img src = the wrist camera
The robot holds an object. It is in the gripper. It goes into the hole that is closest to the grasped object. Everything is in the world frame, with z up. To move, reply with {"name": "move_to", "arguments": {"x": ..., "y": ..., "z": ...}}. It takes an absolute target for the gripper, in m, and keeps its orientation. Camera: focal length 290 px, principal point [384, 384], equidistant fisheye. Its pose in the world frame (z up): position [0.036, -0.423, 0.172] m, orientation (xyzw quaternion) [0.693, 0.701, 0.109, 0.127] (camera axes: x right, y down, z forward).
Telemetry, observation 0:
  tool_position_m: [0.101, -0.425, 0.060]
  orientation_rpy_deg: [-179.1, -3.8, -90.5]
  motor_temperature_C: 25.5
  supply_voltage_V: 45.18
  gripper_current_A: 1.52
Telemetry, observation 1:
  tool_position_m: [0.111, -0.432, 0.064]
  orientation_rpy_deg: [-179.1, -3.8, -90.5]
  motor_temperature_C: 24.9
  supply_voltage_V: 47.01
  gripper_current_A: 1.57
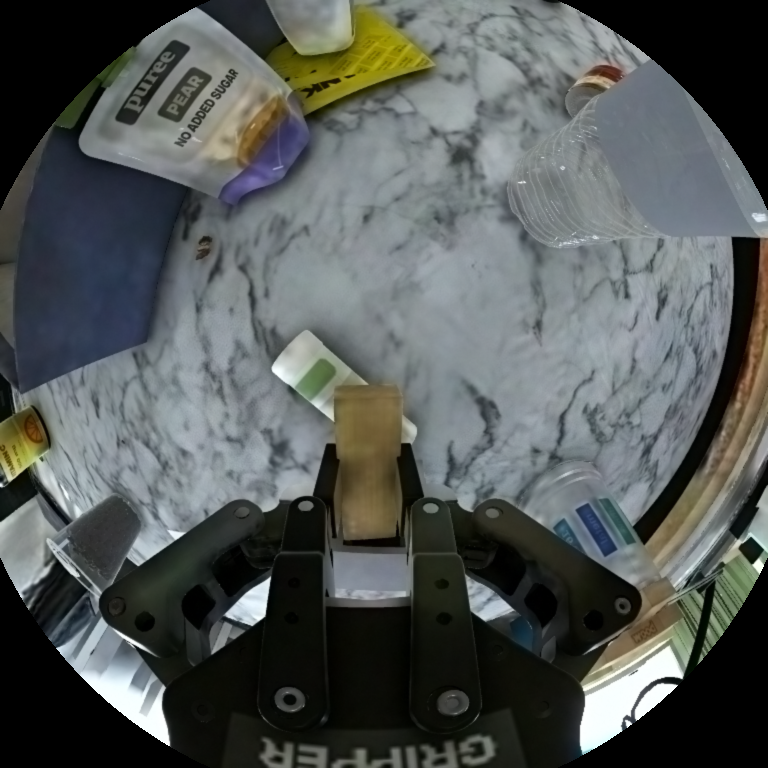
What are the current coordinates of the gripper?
[0.111, -0.432, 0.064]
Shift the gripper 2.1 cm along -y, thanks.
{"name": "move_to", "arguments": {"x": 0.111, "y": -0.453, "z": 0.064}}
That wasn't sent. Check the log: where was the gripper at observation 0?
[0.101, -0.425, 0.060]
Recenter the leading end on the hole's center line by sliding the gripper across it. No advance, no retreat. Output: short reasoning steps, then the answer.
Now at [0.111, -0.432, 0.064]
Move by [0.000, 0.003, 0.000]
x: 0.111 + 0.000 = 0.111
y: -0.432 + 0.003 = -0.429
z: 0.064 + 0.000 = 0.064
=> {"name": "move_to", "arguments": {"x": 0.111, "y": -0.429, "z": 0.064}}
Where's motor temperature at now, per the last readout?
24.9 C
